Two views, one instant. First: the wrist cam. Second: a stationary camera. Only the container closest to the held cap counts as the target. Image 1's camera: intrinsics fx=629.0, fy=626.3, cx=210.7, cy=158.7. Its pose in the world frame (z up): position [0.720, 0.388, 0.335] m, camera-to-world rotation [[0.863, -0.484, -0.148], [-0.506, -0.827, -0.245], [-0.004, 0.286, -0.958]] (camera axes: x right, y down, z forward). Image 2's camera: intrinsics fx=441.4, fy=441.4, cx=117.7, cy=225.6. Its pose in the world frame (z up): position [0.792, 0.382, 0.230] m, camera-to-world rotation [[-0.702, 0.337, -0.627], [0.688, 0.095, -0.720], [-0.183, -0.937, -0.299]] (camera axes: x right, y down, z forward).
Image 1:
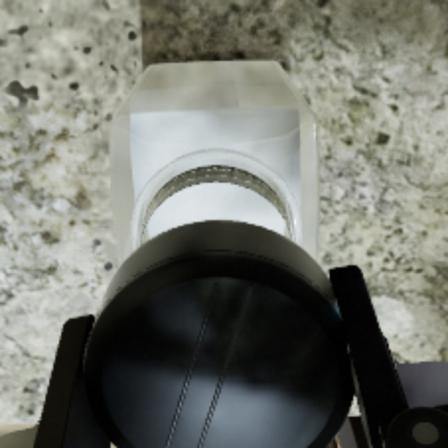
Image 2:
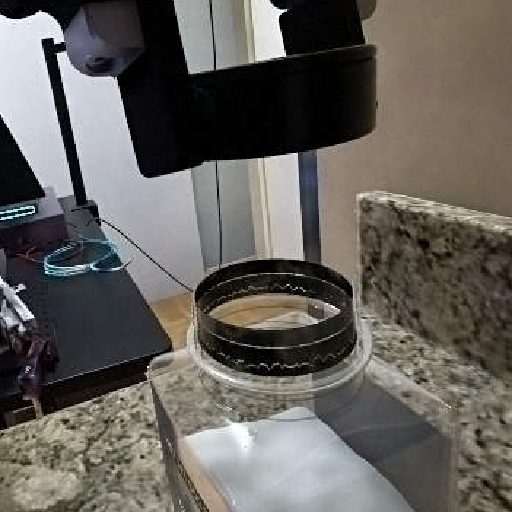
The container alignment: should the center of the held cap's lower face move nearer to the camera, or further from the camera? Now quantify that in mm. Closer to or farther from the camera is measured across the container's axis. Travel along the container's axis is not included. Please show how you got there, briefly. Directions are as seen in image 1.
Image 1: leading end at [220, 329], container at [216, 254]
Image 2: leading end at [259, 138], container at [269, 289]
Let g be the gap along the axis, d the offset away from image 1's camera, and s the offset to the right in image 1
s ≈ 0.7 mm
In image 1 it looks 17.0 mm out along the axis: 0.43 g + 0.9 d = 17.0
In image 2 it looks 40.3 mm out along the axis: 0.89 g + 0.4 d - 0.24 s = 40.3
Solving: g = 47.1 mm, d = -3.6 mm
So: 3.6 mm further

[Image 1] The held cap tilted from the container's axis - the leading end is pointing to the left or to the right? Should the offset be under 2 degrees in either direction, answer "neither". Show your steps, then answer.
Leading end at [220, 329]
10 mm back along its center line: [219, 355]
If it were straight, that would be at [220, 355]
The difference has a component of 0.9 px to the left
At about 4.71 px/mm, that's 0.9 / 4.71 = 0.2 mm
Its back end leans asin(0.2 / 10) = 1° that way, so its leading end points to the right
So: neither
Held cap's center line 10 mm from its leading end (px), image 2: [257, 101]
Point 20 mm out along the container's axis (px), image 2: [263, 228]
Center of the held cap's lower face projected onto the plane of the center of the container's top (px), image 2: [273, 294]
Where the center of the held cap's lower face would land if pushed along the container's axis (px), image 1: [218, 243]

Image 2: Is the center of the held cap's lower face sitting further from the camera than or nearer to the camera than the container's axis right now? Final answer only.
Nearer
